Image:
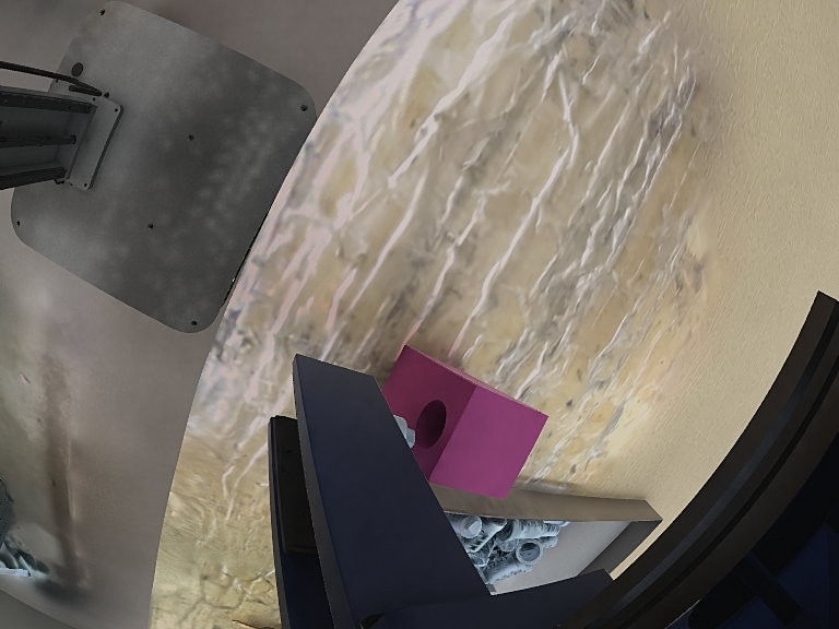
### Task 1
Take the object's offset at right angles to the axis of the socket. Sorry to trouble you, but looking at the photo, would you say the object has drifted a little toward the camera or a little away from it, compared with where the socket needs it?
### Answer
away
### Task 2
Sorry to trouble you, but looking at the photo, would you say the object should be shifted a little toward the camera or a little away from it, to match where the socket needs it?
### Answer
toward
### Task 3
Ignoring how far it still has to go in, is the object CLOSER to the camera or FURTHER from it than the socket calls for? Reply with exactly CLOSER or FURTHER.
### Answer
FURTHER
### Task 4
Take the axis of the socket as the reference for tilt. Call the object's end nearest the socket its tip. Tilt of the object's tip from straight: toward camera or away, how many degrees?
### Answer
Toward, 8°
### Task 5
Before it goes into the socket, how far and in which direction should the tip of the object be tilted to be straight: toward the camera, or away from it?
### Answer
8° away from the camera
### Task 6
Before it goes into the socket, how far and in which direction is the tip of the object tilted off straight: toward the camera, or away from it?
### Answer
8° toward the camera
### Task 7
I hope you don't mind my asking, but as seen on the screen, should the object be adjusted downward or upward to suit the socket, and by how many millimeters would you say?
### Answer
Upward, 7.8 mm
